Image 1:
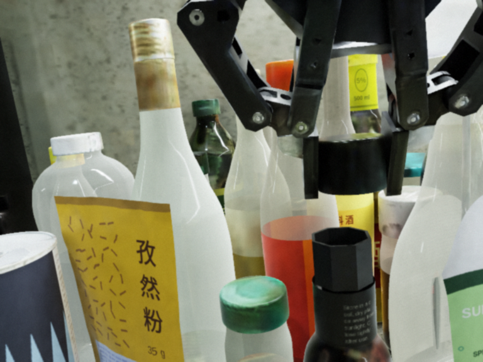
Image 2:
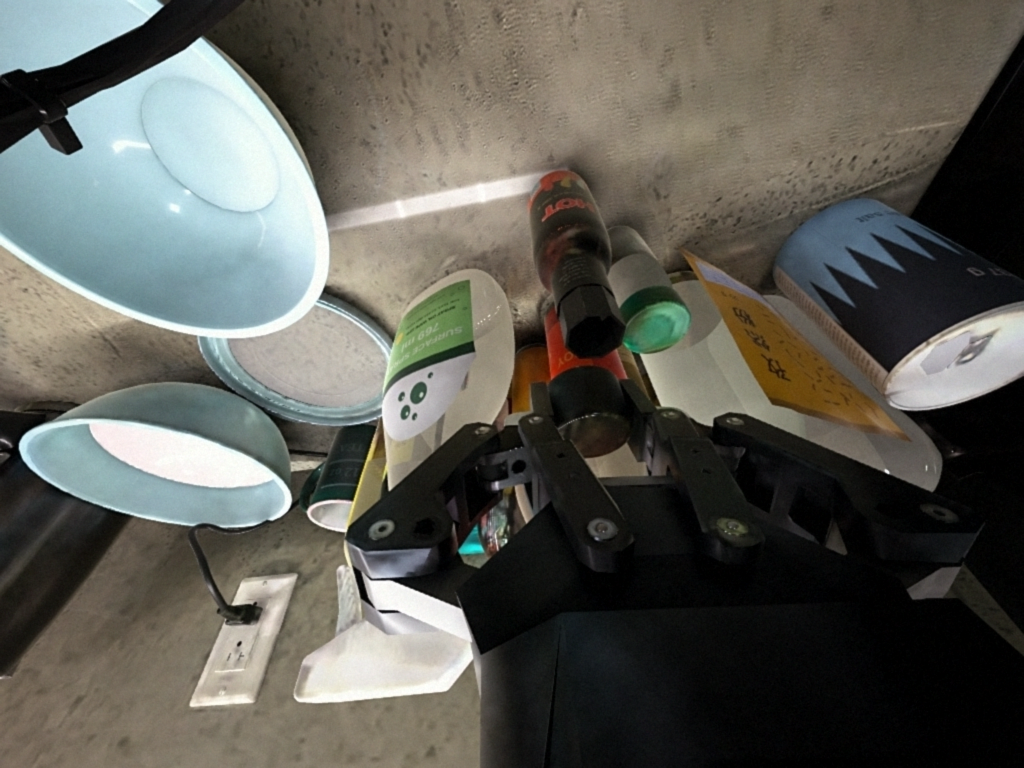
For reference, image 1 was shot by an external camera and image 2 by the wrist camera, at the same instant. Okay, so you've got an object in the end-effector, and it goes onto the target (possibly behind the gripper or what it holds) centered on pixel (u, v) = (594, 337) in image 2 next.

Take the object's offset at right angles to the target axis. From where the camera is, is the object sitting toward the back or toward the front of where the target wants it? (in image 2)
back

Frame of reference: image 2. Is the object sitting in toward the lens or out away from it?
out

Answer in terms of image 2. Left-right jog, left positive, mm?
-12 mm

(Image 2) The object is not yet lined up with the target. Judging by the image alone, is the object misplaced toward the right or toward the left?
Toward the left
